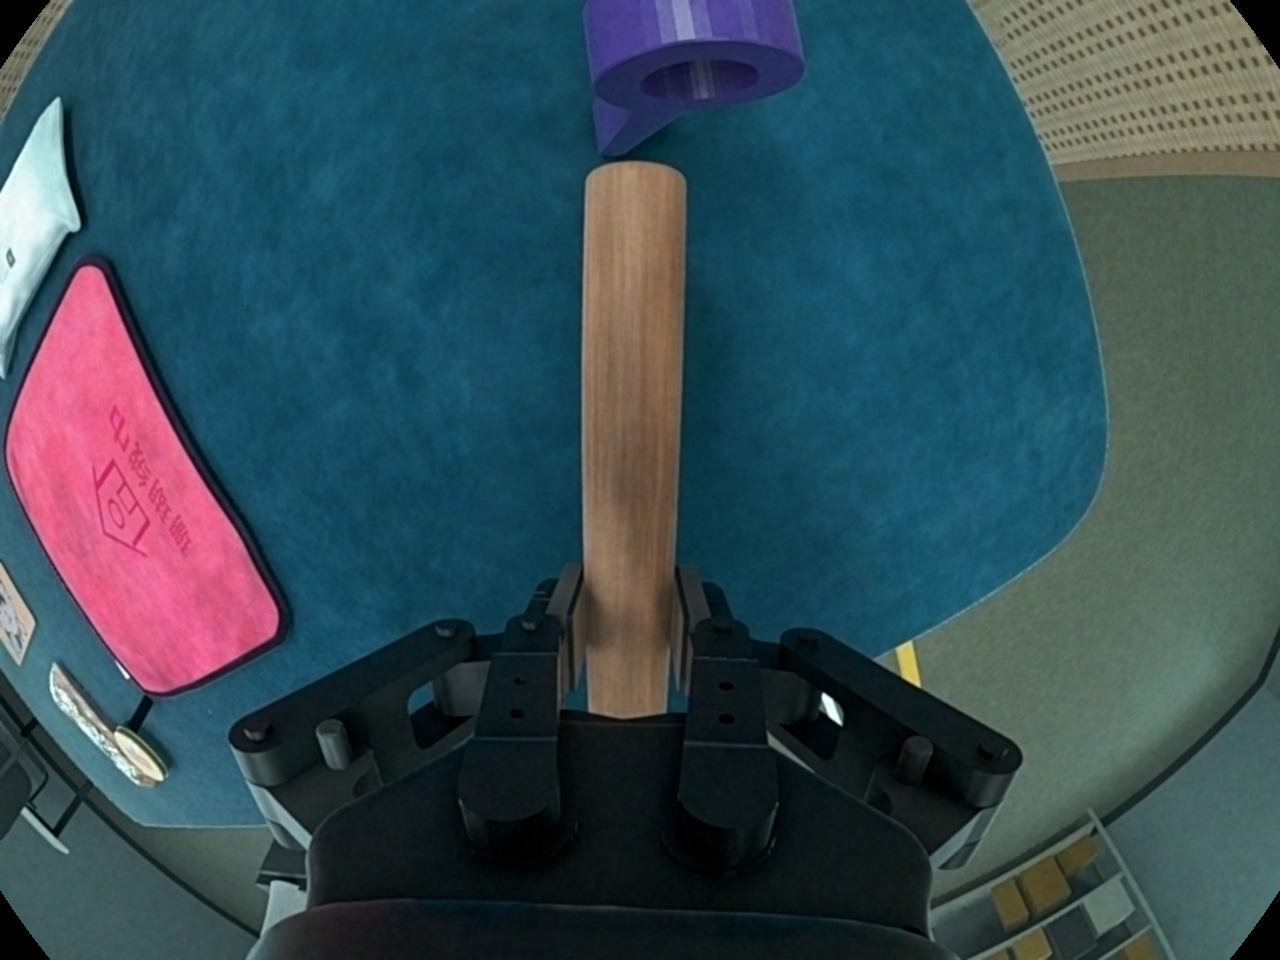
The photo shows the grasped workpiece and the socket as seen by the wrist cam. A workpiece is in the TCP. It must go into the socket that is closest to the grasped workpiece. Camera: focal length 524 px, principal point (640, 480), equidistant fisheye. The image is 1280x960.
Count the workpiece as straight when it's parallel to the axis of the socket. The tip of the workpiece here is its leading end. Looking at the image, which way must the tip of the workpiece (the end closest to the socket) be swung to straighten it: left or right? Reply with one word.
left

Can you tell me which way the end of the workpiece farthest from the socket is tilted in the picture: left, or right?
Left

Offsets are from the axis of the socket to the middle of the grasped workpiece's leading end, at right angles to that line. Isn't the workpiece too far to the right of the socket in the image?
No

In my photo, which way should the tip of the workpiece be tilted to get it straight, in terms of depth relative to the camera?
Toward the camera

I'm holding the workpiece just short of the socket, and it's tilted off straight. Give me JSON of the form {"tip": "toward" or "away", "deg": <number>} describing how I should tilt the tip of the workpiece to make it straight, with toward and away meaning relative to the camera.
{"tip": "toward", "deg": 7}

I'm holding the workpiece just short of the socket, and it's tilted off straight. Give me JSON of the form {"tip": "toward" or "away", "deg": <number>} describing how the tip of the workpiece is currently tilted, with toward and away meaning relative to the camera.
{"tip": "away", "deg": 7}
